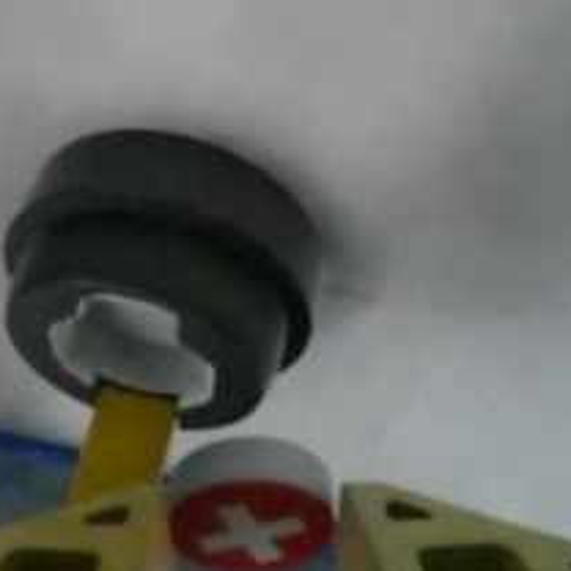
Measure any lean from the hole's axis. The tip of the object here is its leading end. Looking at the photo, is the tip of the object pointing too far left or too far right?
It's pointing too far left.

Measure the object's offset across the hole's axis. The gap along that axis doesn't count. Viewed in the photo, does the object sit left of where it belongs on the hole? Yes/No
No

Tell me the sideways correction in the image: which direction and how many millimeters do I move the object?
Left, 21.6 mm

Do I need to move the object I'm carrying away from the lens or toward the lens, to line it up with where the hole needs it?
I need to move it away from the lens.

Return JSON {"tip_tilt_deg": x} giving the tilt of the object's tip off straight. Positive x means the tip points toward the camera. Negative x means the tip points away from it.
{"tip_tilt_deg": -17}

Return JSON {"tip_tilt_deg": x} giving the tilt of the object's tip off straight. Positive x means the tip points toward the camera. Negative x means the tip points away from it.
{"tip_tilt_deg": -17}

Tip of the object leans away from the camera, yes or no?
Yes
